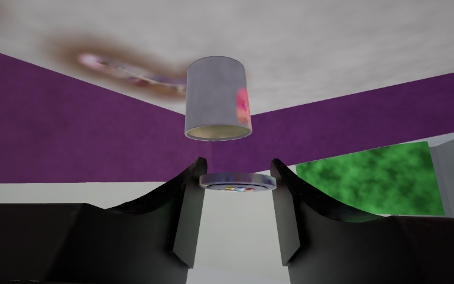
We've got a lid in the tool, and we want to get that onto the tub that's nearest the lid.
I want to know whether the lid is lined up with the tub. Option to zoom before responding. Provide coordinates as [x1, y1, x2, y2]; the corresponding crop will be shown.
[170, 70, 310, 210]
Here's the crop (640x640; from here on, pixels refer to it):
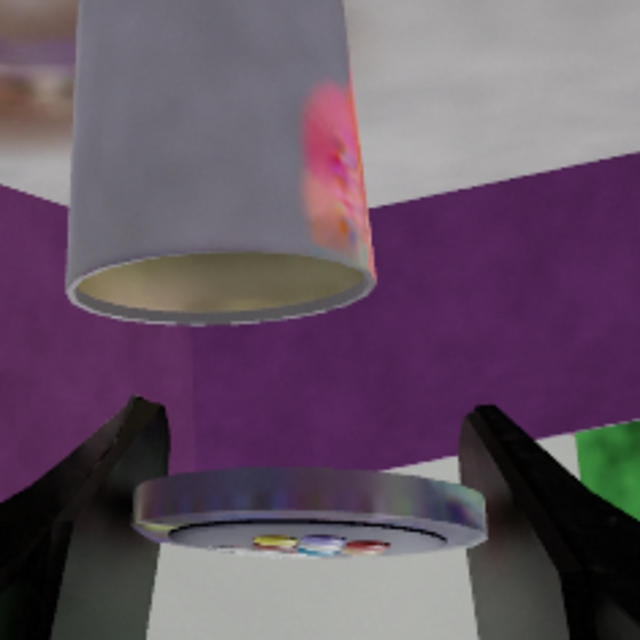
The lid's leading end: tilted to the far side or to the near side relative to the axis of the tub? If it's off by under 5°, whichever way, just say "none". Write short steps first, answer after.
If it were straight, the lid would be seen about 89° from end-on
It's seen about 81° from end-on
Its rear end leans 89 - 81 = 8° to the near side, so its leading end points to the far side
Final answer: far side
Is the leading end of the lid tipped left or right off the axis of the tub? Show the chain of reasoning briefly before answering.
Leading end at (307, 501)
10 mm back along its center line: (306, 575)
If it were straight, that would be at (311, 575)
The difference has a component of 5.4 px left
At about 7.44 px/mm, that's 5.4 / 7.44 = 0.7 mm
Its rear end leans asin(0.7 / 10) = 4° that way, so its leading end points right
Final answer: right
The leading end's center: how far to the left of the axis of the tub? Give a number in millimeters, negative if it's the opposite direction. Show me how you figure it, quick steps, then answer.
Leading end at (307, 501), tub at (222, 293)
Gap along the axis ≈ 29.9 mm
Pushed straight on, it lands at (296, 290)
Its miss has a component of 73.9 px right
Scale that way ≈ 6.98 px/mm
Offset = 73.9 / 6.98 = 10.6 mm
Final answer: -10.6
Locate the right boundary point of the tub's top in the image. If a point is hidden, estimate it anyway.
(321, 289)
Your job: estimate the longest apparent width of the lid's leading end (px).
350 px
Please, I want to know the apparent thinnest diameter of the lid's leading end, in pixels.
57 px
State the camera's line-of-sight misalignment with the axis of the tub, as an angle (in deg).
76°
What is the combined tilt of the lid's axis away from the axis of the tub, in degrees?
9°
